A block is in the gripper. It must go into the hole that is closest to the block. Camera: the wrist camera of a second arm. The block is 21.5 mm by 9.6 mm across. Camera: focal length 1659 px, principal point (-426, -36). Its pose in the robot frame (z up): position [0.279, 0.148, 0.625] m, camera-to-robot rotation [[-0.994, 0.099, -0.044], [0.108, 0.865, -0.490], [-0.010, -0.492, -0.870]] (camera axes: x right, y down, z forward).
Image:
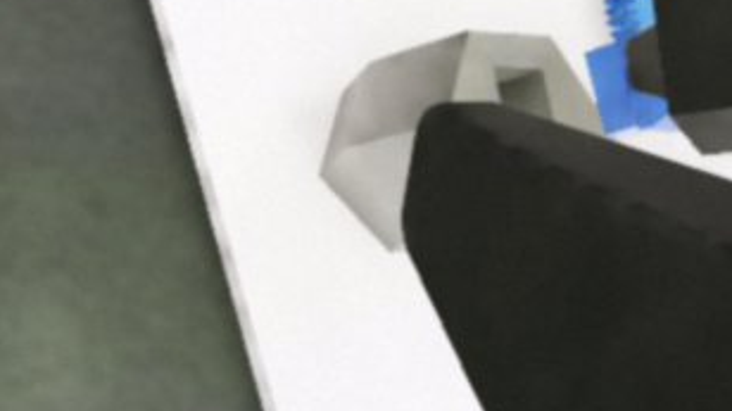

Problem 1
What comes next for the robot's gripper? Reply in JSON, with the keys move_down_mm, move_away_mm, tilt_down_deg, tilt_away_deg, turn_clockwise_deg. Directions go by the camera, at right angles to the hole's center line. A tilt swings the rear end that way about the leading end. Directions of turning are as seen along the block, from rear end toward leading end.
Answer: {"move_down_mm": 2.4, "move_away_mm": -1.3, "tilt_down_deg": 3, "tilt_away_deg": -1, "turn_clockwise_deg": -2}
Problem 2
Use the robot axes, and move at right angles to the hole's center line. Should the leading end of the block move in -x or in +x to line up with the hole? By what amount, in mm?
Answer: +x, 0.9 mm
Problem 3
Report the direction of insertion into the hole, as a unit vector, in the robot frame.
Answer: [0.32, -0.22, -0.92]
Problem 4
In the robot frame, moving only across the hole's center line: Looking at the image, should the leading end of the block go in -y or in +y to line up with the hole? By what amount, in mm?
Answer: +y, 2.6 mm
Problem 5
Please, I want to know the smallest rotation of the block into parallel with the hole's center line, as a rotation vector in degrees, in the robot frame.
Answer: [-3, 0, -1]
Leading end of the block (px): (605, 94)
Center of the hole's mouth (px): (530, 125)
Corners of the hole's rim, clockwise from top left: (492, 65), (542, 68), (568, 185), (518, 184)
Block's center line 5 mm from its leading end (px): (626, 88)
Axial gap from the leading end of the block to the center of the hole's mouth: 19.1 mm
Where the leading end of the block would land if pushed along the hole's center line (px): (530, 114)
